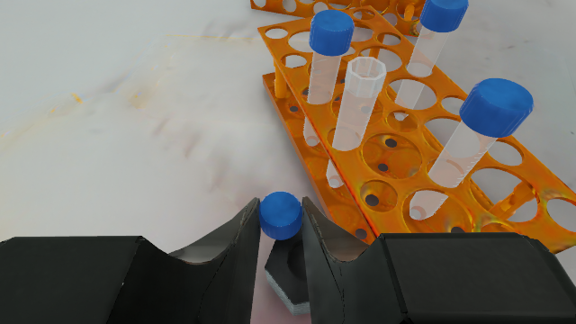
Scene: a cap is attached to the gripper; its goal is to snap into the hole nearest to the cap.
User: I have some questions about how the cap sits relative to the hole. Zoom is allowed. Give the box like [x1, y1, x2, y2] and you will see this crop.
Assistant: [210, 160, 370, 320]
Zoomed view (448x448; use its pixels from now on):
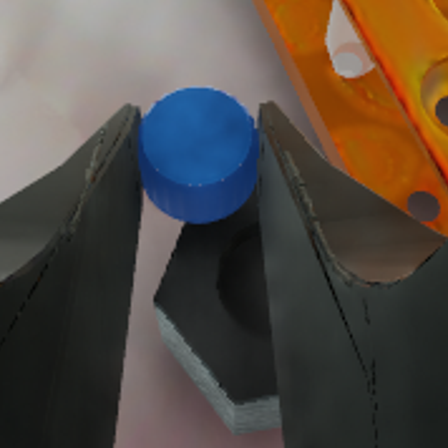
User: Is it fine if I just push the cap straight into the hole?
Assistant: No. Shift the cap 14.5 mm right and 14.9 mm towards the camera. Then slide it straight in.
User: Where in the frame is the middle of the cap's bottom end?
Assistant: (199, 166)
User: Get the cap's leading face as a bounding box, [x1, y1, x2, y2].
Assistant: [140, 114, 257, 223]
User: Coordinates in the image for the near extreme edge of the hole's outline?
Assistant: (277, 339)
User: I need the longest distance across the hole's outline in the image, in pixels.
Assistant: 123 px
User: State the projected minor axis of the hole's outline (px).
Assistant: 118 px
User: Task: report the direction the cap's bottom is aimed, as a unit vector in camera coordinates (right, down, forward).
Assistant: [0.01, 0.59, 0.80]
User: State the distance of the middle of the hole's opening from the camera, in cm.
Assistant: 16.2 cm
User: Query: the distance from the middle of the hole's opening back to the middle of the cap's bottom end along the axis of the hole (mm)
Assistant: 14.6 mm
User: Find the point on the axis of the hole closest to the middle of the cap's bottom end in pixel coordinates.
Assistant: (280, 248)
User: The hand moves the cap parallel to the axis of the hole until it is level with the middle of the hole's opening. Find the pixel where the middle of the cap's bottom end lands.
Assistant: (201, 199)
